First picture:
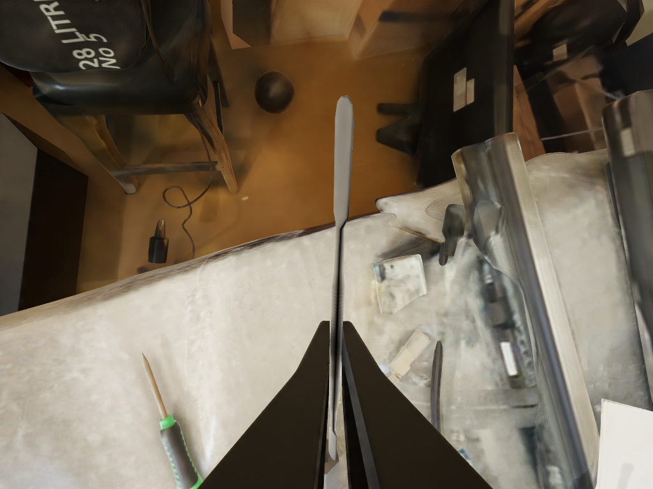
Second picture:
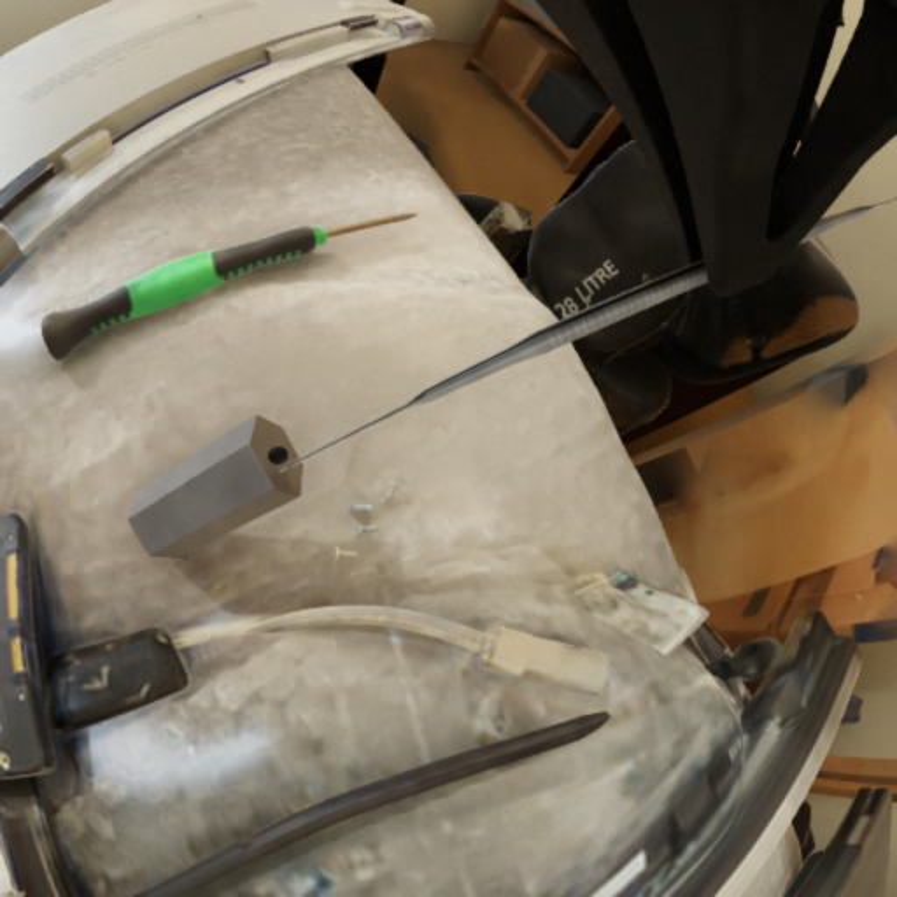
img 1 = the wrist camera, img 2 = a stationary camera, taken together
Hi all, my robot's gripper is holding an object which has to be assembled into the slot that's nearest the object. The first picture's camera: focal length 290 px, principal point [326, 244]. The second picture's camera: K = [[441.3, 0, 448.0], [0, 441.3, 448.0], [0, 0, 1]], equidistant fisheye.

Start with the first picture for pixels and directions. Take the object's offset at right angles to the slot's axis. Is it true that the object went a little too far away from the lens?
No

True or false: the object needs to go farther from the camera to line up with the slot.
True

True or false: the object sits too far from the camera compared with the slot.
False

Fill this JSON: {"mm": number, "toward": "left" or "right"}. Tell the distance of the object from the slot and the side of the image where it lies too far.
{"mm": 5, "toward": "right"}
